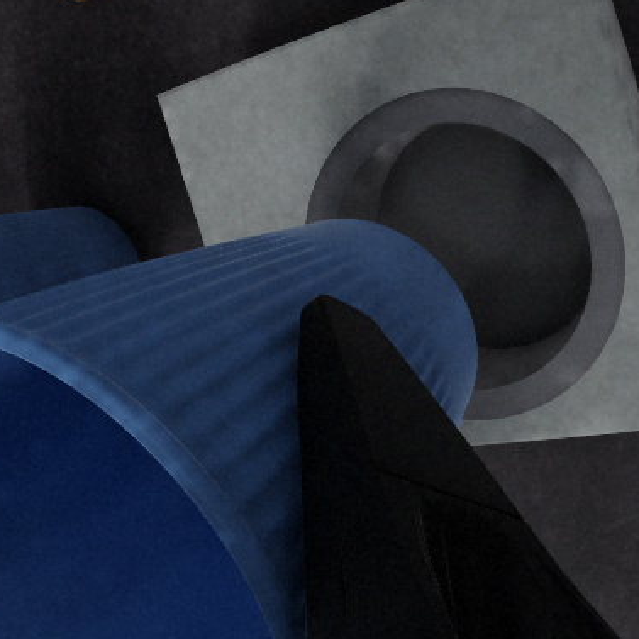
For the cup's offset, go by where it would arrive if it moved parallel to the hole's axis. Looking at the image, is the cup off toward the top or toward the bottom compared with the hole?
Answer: It's off toward the bottom of the image.

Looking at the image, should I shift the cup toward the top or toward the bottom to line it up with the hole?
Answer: Shift it toward the top of the image.

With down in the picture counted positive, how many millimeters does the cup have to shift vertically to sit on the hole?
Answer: -16 mm

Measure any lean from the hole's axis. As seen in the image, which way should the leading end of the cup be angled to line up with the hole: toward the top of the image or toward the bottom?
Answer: bottom

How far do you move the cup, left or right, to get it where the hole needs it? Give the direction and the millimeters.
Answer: 14 mm right

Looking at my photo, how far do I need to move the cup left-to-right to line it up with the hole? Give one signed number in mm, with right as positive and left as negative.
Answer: +14 mm
